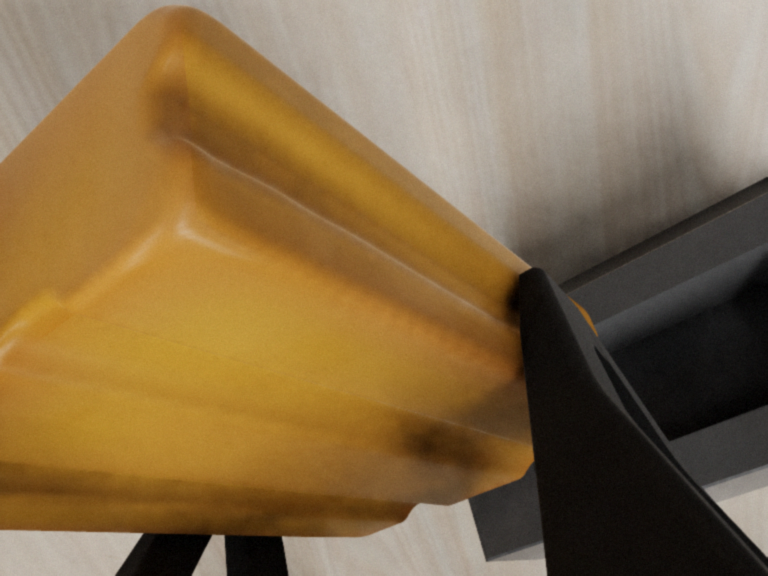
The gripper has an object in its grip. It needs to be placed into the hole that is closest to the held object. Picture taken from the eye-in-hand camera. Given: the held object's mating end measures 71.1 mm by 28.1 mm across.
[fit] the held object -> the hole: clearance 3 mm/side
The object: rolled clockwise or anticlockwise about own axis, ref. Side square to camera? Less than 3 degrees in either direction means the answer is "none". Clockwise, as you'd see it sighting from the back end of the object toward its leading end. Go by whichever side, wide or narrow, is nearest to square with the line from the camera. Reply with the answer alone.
Anticlockwise

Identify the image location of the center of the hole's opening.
[656, 368]

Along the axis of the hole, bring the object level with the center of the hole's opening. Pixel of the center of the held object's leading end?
[532, 448]

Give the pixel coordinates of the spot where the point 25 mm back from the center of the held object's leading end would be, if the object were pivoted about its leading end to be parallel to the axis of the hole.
[407, 413]

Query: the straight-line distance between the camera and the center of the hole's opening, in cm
17.3 cm

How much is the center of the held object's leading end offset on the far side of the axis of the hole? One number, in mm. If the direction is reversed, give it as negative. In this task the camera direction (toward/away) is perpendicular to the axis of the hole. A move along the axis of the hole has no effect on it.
20.5

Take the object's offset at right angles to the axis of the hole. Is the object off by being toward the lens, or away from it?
Away from the lens, 20.5 mm.

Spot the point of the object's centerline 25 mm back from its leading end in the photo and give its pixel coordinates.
[406, 413]

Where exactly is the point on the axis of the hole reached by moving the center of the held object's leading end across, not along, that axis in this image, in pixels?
[612, 333]

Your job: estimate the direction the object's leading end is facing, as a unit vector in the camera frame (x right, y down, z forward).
[0.59, 0.31, 0.75]

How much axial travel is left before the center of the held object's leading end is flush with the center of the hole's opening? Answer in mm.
34.2 mm

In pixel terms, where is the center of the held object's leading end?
[469, 431]

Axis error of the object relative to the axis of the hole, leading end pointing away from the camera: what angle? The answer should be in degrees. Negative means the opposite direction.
-0.4

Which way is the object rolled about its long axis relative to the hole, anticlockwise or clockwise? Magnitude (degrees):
Clockwise, 0.6 degrees
